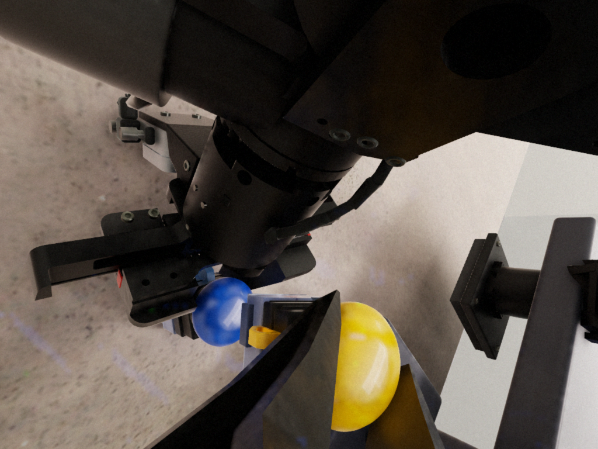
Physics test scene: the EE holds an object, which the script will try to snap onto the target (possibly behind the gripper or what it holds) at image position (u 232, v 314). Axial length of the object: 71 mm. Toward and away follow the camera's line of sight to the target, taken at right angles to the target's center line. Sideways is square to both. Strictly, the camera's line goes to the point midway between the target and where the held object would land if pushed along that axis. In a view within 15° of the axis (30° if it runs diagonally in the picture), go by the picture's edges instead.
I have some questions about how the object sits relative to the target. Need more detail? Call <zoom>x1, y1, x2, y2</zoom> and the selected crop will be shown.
<zoom>130, 149, 430, 449</zoom>
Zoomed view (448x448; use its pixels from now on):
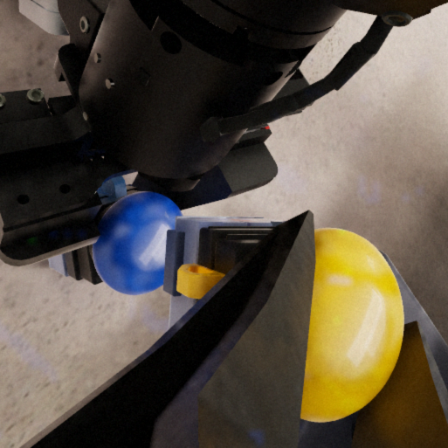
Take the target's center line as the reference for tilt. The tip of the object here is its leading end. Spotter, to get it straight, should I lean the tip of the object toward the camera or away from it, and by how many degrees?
Toward the camera, 13°
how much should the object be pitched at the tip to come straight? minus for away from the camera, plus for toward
+13°
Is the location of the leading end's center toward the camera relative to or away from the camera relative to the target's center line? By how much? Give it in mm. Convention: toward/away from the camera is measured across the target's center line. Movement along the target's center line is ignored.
4.0 mm away
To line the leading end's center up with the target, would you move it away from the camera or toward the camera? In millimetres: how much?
4.0 mm toward
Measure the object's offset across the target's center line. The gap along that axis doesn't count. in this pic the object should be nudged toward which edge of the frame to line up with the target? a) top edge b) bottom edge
a
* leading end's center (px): (213, 274)
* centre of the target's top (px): (152, 247)
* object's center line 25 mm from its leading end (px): (249, 288)
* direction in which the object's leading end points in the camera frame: [-0.49, 0.13, 0.86]
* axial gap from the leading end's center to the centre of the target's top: 36.4 mm
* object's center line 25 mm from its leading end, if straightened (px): (263, 294)
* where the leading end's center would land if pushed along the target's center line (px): (159, 252)
